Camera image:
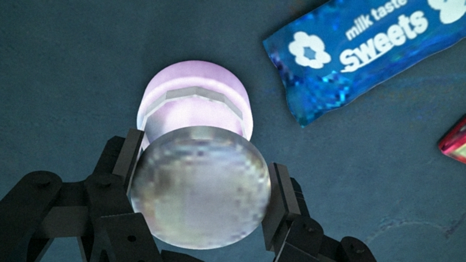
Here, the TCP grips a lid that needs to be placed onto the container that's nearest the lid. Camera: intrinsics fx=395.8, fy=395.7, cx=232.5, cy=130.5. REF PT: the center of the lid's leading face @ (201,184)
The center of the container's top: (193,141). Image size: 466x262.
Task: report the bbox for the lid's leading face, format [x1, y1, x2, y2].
[134, 125, 269, 234]

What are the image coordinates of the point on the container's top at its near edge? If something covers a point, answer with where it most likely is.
(195,95)

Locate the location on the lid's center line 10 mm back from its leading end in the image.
(201,199)

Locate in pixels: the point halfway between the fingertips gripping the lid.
(204,164)

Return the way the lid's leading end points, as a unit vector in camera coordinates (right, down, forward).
[-0.05, -0.50, 0.87]

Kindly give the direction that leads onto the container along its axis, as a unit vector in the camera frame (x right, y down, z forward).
[-0.04, -0.60, 0.80]

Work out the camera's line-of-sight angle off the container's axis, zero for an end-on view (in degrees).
38.3 degrees

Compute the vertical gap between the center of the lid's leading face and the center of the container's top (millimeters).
30.4 mm

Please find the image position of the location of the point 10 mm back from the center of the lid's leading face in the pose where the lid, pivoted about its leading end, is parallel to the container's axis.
(201,201)

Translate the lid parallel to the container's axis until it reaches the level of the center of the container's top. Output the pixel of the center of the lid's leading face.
(203,141)

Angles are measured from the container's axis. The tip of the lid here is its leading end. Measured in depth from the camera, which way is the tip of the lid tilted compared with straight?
Away from the camera

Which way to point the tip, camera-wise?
Toward the camera.

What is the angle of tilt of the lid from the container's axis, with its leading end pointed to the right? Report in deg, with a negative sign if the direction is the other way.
-0.2

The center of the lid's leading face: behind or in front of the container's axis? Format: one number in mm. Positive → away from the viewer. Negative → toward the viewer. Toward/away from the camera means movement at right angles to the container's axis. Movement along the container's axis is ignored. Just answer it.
0.3
